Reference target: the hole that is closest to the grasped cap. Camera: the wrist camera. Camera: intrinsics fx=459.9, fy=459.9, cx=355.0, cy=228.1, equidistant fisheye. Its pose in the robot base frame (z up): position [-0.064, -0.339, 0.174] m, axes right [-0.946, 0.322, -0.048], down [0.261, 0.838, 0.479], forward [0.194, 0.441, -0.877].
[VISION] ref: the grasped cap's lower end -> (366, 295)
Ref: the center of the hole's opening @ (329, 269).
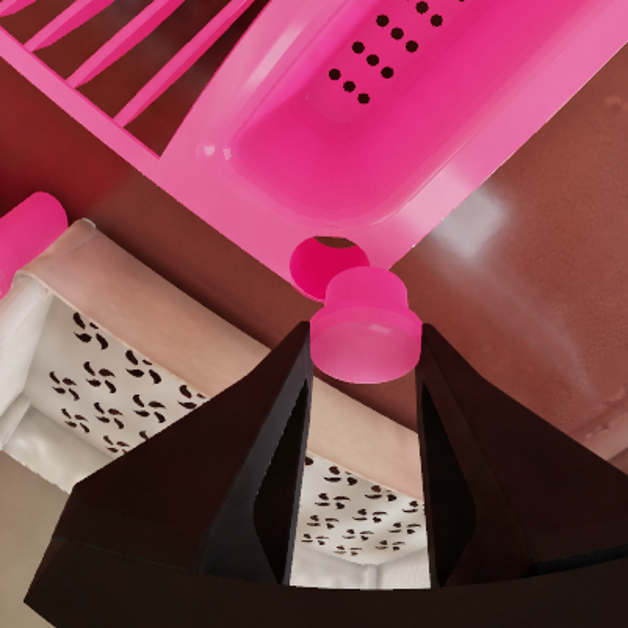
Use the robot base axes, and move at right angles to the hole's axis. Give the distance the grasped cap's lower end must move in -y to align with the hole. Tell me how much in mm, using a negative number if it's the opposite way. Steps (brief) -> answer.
Move right ≈ -11.1 mm, along [-0.91, 0.41, 0.00]
Move away from the camera ≈ 0.6 mm, along [0.41, 0.91, 0.00]
y: -11.1 × 0.41 + 0.6 × 0.91 = -4.0 mm
Answer: +4.0
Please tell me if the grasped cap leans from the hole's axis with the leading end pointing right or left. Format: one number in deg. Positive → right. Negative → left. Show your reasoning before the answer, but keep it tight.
Leading end at (366, 295)
20 mm back along its center line: (365, 355)
If it were straight, that would be at (364, 345)
The difference has a component of 2.7 px right
At about 4.15 px/mm, that's 2.7 / 4.15 = 0.7 mm
Its tail end leans asin(0.7 / 20) = 2° that way, so its leading end points left
Answer: -2
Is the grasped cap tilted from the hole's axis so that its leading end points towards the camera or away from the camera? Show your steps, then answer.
If it were straight, the grasped cap would be seen about 37° from end-on
It's seen about 48° from end-on
Its tail end leans 48 - 37 = 11° away from the camera, so its leading end points towards the camera
Answer: towards
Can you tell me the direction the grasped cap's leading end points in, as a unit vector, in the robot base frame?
[-0.05, -0.19, -0.98]
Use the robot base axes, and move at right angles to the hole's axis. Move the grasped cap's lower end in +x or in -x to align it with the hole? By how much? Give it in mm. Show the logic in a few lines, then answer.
Move right ≈ -11.1 mm, along [-0.91, 0.41, 0.00]
Move away from the camera ≈ 0.6 mm, along [0.41, 0.91, 0.00]
x: -11.1 × -0.91 + 0.6 × 0.41 = 10.3 mm
Answer: 10.3 mm +x
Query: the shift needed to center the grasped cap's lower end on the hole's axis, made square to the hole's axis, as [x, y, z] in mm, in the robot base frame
[10.4, -4.0, 0.0]
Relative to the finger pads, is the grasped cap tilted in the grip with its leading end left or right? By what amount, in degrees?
0°
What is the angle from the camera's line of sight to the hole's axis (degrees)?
34
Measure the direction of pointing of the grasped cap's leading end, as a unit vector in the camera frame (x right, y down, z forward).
[0.03, -0.64, 0.77]
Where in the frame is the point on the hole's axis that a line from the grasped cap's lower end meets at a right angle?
(325, 292)
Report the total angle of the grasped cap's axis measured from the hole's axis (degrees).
11
